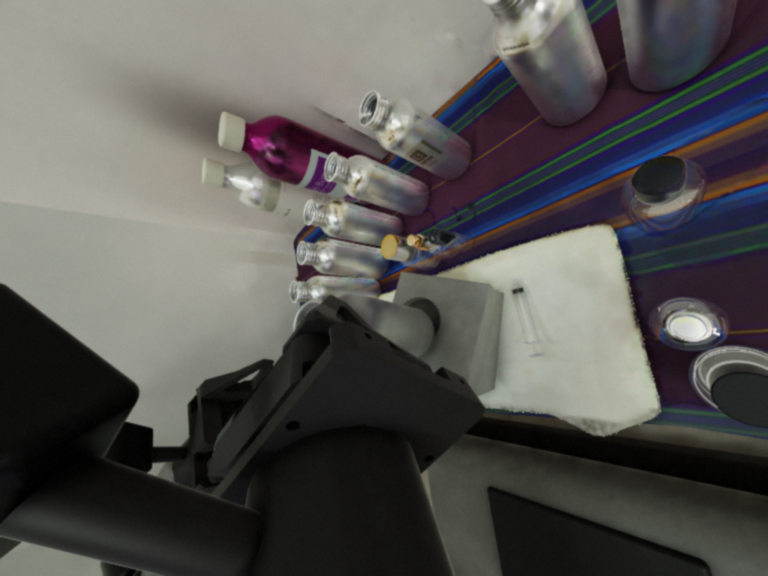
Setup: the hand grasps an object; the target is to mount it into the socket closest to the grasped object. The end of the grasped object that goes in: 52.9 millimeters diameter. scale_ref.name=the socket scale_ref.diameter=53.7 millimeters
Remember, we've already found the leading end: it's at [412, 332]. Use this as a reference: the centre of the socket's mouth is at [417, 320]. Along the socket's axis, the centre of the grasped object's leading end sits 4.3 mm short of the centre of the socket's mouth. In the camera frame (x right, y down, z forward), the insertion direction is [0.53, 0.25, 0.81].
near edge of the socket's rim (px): [439, 327]
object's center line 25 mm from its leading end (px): [401, 331]
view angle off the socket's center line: 26.7°
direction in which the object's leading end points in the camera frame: [0.50, 0.15, 0.85]
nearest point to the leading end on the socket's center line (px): [415, 320]
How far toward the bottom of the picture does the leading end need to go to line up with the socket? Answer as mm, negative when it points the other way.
-13.7
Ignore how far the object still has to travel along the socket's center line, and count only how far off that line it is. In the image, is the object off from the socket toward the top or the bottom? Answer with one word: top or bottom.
bottom
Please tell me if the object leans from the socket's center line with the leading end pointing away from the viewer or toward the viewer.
away
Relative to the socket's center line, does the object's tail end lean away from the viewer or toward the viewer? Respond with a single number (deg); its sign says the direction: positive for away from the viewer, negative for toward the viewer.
-3.7
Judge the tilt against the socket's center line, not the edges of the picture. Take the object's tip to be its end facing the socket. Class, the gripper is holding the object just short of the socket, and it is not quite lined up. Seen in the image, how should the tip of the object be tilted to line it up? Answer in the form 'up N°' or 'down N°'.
down 5.0°
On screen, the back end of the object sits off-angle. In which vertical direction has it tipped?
Down
